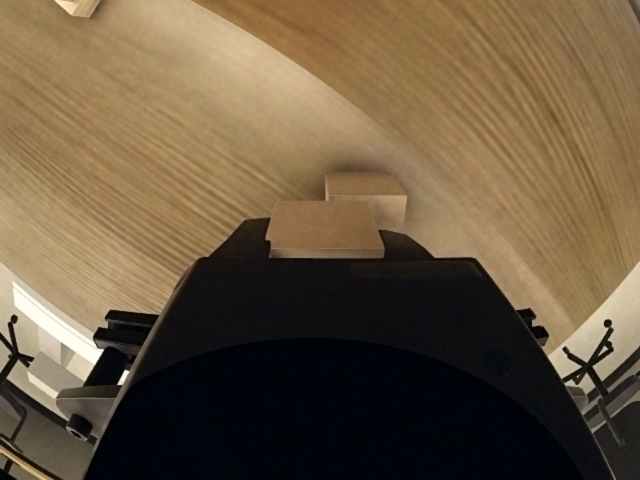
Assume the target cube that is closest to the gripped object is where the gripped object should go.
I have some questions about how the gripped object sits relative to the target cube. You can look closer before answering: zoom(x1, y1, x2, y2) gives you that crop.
zoom(100, 20, 430, 350)
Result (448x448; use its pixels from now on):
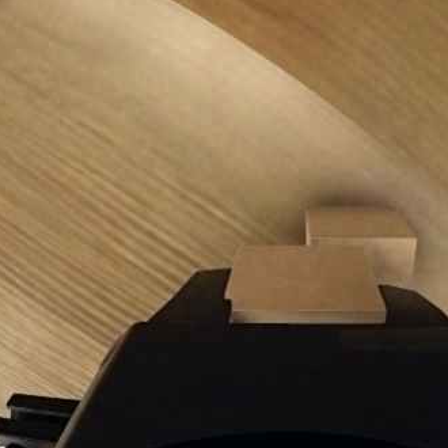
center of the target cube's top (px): [362, 286]
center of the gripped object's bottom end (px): [300, 298]
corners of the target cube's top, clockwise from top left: [309, 238], [418, 237], [406, 328], [309, 331]
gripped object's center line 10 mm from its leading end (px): [301, 321]
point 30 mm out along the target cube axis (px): [382, 353]
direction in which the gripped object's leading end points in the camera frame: [-0.01, -0.50, 0.86]
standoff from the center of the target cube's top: 12 mm
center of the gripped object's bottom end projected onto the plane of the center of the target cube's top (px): [299, 277]
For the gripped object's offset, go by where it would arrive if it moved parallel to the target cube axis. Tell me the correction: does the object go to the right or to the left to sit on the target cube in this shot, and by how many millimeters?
To the right, 16 millimeters
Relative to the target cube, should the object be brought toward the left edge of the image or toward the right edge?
It should be brought toward the right edge.
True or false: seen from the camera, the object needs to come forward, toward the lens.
False
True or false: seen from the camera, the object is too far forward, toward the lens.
True
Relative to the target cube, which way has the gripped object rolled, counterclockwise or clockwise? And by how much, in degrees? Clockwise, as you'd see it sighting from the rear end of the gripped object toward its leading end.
clockwise, 1°
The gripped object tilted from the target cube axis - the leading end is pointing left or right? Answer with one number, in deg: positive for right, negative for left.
0
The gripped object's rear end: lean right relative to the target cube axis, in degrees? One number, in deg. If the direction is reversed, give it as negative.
0
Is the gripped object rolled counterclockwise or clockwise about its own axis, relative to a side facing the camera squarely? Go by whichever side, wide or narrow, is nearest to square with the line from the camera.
clockwise
